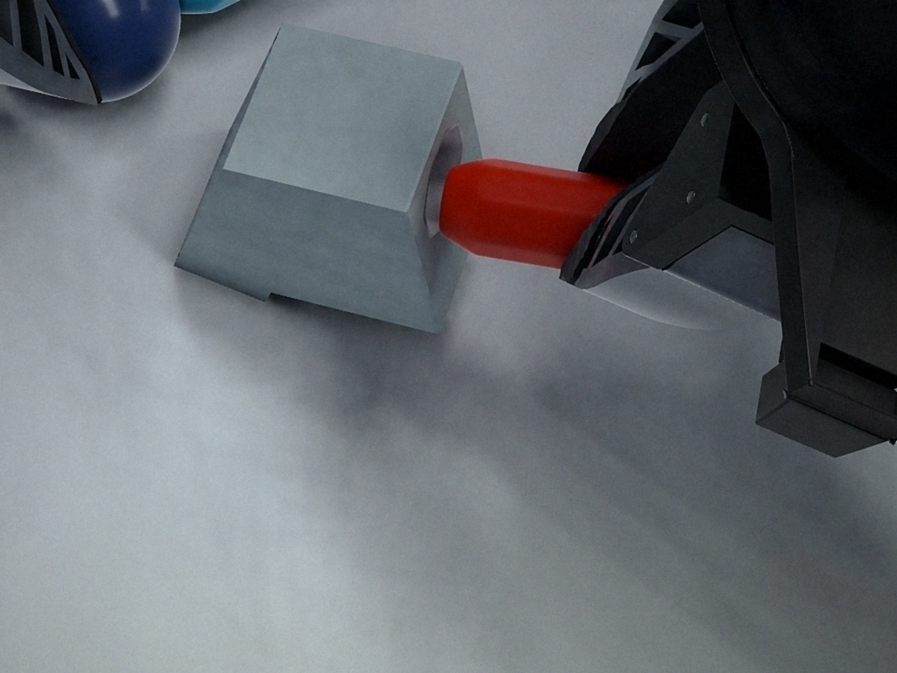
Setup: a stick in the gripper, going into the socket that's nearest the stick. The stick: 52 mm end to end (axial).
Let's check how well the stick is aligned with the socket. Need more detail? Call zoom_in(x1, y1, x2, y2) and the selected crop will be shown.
zoom_in(350, 80, 600, 330)
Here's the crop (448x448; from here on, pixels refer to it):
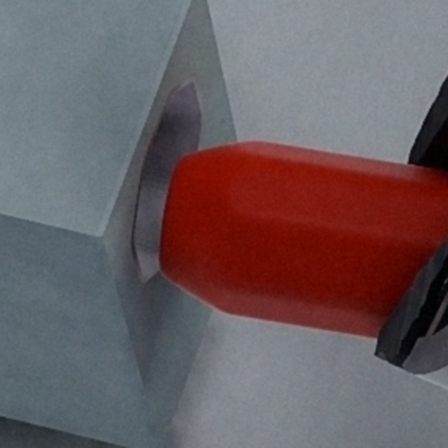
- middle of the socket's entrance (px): [168, 178]
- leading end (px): [169, 215]
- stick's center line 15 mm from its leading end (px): [306, 237]
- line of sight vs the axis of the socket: 75 degrees
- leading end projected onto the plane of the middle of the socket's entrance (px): [154, 211]
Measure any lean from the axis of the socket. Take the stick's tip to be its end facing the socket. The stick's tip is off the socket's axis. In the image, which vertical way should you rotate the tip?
Up
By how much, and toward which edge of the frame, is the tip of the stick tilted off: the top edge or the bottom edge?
4° toward the bottom edge
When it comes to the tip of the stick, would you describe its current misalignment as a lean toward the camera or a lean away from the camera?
Toward
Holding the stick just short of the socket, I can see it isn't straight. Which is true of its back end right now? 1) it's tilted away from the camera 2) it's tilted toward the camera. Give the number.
1
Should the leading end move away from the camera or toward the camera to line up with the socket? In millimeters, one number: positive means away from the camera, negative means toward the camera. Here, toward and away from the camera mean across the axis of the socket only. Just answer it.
2.3
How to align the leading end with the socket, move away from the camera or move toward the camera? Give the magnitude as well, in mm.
2.3 mm away
